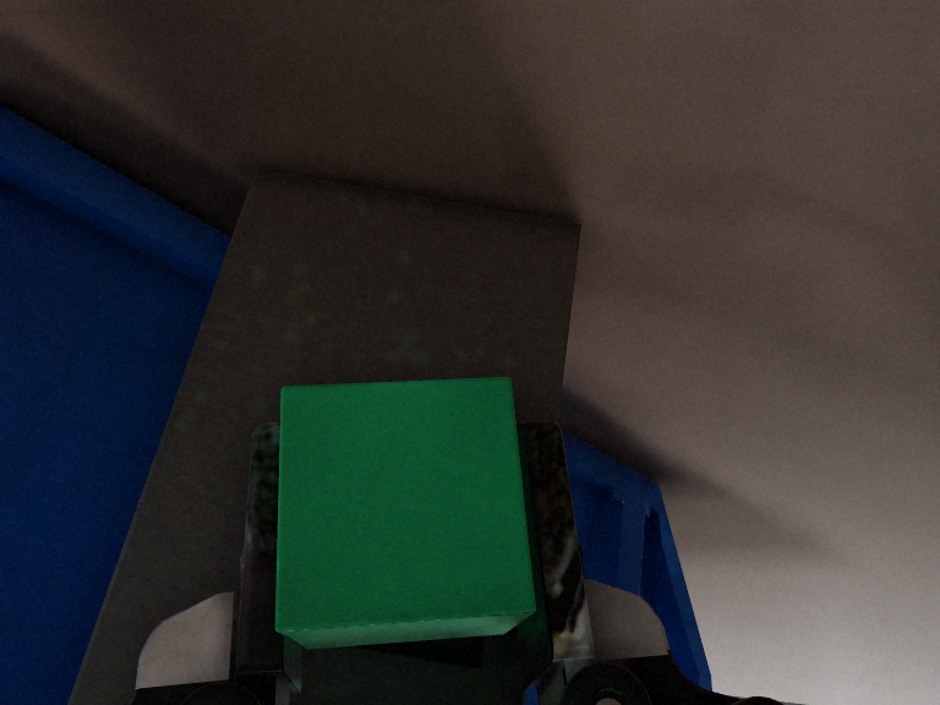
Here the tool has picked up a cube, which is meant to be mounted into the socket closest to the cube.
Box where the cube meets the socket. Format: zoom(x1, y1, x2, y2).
zoom(160, 335, 530, 705)
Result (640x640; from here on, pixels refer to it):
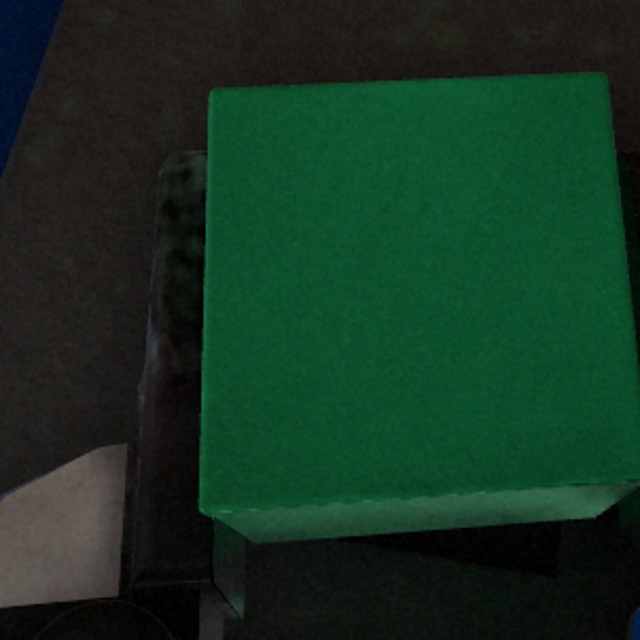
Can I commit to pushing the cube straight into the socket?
No. Turn the cube 14 deg clockwise, as seen from its tail end. Then push it straight in.
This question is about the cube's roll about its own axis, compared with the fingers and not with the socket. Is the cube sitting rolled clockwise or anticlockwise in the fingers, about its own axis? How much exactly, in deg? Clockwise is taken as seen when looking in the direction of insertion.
Anticlockwise, 1 deg
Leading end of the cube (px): [420, 356]
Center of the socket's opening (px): [418, 367]
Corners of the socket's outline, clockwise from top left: [291, 178], [609, 233], [561, 578], [206, 516]
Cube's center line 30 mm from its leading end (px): [419, 288]
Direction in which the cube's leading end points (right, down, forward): [-0.08, 0.42, 0.91]
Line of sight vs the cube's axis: 11 deg
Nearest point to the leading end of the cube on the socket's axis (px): [417, 355]
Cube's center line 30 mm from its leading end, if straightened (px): [413, 286]
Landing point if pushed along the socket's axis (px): [421, 368]
